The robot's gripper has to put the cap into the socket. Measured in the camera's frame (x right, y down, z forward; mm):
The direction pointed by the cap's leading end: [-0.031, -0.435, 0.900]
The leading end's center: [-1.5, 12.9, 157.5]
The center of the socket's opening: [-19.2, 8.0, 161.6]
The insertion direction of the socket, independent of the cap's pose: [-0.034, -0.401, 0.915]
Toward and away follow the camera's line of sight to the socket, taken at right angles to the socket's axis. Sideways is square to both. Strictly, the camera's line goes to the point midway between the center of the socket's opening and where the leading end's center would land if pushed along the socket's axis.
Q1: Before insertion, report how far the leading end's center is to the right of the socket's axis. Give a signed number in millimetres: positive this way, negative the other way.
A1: 17.6
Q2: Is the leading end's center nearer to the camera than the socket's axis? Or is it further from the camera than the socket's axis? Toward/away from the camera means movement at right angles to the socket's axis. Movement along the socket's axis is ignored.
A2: Further
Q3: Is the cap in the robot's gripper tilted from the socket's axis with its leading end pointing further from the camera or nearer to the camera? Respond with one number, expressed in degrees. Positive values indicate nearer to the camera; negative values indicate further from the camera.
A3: 2
